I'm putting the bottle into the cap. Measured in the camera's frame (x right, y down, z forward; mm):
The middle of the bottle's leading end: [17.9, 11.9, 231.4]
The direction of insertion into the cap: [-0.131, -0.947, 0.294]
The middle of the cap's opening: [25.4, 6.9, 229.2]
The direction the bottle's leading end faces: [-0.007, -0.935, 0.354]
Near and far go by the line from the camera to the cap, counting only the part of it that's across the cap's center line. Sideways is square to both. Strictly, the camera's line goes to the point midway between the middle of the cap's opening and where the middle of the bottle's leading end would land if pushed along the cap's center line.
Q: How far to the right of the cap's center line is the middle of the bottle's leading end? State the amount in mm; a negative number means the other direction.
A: -8
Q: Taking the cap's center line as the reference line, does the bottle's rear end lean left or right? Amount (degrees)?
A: left, 7°
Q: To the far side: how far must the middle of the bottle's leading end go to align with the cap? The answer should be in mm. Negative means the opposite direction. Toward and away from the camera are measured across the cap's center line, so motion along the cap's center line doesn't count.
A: -2
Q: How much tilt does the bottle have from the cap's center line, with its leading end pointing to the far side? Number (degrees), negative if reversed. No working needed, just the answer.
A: +4
